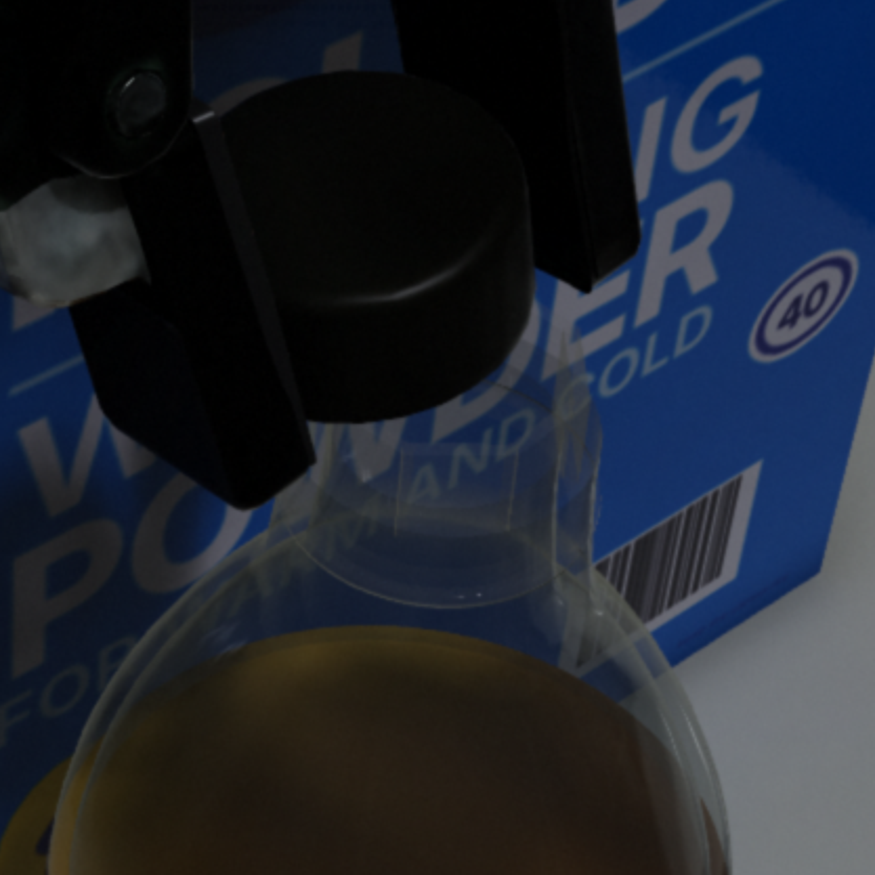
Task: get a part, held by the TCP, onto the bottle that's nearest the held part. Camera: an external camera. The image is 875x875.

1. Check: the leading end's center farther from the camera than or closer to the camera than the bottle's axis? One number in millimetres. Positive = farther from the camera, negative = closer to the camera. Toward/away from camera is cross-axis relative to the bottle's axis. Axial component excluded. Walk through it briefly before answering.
Leading end at (358, 295), bottle at (449, 361)
Gap along the axis ≈ 3.7 mm
Pushed straight on, it lands at (355, 328)
Its miss has a component of 22.9 px farther from the camera
Scale that way ≈ 7.72 px/mm
Offset = 22.9 / 7.72 = 3.0 mm
=> 3.0
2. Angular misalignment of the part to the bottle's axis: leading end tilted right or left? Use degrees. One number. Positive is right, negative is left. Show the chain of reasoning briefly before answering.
Leading end at (358, 295)
10 mm back along its center line: (349, 209)
If it were straight, that would be at (367, 202)
The difference has a component of 16.9 px left
At about 12.17 px/mm, that's 16.9 / 12.17 = 1.4 mm
Its top leans asin(1.4 / 10) = 8° that way, so its leading end points right
=> 8
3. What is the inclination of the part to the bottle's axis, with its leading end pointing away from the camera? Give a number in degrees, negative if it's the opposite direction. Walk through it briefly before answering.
If it were straight, the part would be seen about 50° from end-on
It's seen about 45° from end-on
Its top leans 50 - 45 = 5° closer to the camera, so its leading end points farther from the camera
=> 5
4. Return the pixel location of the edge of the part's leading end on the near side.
(345, 426)
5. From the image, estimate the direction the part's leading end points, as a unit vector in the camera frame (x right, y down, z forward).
[0.07, 0.65, 0.76]
